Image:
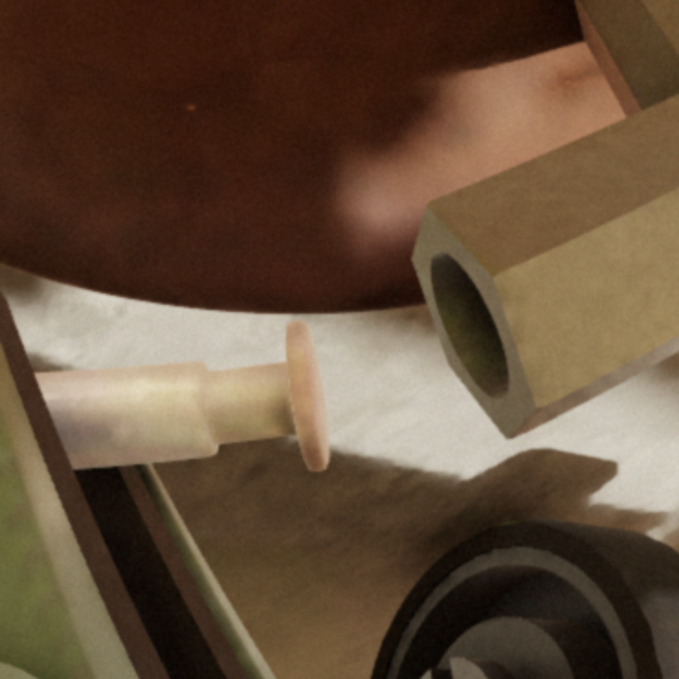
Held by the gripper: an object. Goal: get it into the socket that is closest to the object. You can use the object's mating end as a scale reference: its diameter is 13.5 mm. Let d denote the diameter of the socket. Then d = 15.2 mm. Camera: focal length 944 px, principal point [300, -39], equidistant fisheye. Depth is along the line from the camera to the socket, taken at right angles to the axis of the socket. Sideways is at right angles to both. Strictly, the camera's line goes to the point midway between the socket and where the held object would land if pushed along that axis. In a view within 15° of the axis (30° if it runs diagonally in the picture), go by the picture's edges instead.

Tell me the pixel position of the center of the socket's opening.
[467, 326]
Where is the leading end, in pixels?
[322, 393]
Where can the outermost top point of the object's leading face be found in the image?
[310, 318]
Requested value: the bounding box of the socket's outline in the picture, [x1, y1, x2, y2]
[430, 252, 508, 399]
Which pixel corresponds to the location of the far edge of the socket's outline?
[447, 335]
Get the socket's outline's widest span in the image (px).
160
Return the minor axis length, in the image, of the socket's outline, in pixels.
48
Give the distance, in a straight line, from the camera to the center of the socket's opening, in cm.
8.9 cm
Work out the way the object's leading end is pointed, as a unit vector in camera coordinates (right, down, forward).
[0.99, -0.17, -0.02]
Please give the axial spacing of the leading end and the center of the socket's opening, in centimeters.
1.5
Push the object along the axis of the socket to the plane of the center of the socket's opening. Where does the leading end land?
[476, 329]
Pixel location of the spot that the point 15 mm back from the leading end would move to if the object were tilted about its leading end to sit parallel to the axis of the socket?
[157, 452]
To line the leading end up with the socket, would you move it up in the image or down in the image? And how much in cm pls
0.1 cm up
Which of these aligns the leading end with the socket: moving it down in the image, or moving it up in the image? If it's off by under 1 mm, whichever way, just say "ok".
ok
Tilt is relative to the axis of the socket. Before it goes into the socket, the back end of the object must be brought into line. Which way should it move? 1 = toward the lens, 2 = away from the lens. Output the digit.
1
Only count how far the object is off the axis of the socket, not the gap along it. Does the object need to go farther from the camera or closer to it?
Farther from the camera, by 2 mm.
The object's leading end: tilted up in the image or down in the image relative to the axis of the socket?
Down
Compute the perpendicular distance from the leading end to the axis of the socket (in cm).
0.2
